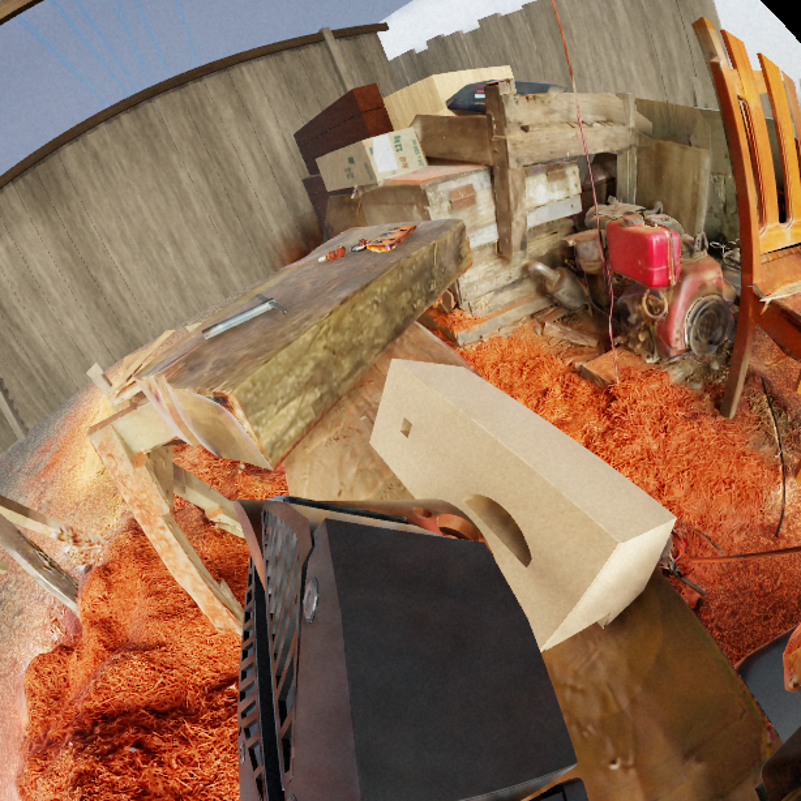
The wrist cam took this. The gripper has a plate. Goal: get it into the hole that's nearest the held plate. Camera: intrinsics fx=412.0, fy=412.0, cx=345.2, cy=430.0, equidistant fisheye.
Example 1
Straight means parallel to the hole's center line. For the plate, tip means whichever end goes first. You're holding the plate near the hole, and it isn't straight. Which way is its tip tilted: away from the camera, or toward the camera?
away
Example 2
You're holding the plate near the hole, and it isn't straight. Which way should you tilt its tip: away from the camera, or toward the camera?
toward
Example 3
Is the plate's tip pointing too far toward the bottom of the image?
Yes
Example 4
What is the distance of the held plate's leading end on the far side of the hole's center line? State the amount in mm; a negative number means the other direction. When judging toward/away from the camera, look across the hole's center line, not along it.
5
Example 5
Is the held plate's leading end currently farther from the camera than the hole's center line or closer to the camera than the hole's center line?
Farther
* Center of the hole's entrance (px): [498, 520]
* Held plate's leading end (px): [466, 524]
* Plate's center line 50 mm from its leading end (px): [341, 535]
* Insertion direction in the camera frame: [0.91, 0.01, 0.42]
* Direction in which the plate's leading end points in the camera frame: [0.84, 0.09, 0.54]
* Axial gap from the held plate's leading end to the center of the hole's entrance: 11 mm
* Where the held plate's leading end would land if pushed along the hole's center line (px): [488, 521]
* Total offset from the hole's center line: 5 mm
